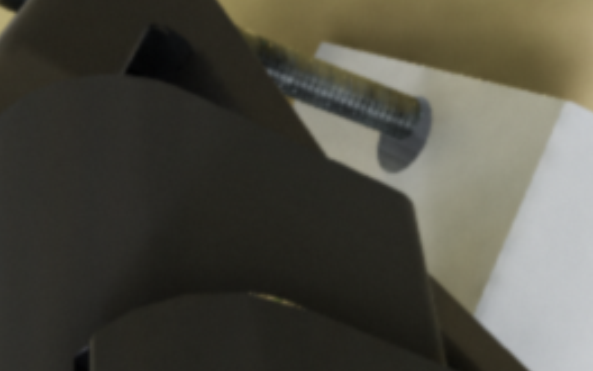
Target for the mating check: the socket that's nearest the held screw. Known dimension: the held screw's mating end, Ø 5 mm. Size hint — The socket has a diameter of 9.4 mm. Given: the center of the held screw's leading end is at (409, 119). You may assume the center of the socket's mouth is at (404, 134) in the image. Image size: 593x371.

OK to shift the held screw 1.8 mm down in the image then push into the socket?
Not yet. Swing the held screw's rear end 4° up in the image and 5° away from the camera, pivoting on its leading end. Then make that move, and push it straight in.
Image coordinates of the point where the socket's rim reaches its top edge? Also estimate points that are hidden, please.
(423, 96)
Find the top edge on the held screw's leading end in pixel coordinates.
(417, 98)
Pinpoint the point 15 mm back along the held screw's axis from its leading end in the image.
(303, 77)
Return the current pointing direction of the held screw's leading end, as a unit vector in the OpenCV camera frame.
[0.80, 0.31, 0.51]
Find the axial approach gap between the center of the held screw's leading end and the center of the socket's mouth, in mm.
1.3 mm
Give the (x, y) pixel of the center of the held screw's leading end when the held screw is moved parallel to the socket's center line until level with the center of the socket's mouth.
(417, 123)
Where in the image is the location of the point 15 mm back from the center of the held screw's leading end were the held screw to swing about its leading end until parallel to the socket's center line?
(301, 65)
